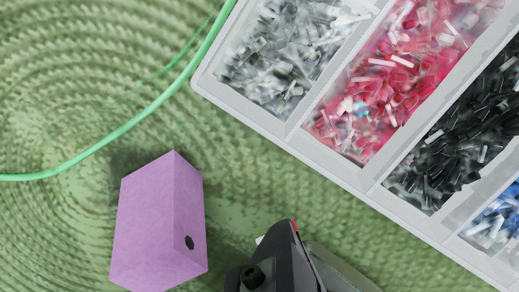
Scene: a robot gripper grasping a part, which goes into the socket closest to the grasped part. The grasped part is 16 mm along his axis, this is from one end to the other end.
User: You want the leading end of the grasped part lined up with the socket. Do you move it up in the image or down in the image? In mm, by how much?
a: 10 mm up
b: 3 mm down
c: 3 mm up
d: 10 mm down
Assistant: a
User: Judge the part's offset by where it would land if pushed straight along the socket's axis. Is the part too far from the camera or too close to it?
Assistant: Too far from the camera, by 10 mm.
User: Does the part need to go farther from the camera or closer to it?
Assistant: Closer to the camera, by 10 mm.
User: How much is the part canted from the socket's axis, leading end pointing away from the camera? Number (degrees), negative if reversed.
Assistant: 1
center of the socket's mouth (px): (189, 242)
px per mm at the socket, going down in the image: 2.9
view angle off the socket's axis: 60°
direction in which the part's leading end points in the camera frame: [-0.85, 0.45, 0.27]
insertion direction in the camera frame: [-0.85, 0.45, 0.26]
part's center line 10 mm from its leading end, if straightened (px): (281, 230)
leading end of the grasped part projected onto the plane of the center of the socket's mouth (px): (212, 262)
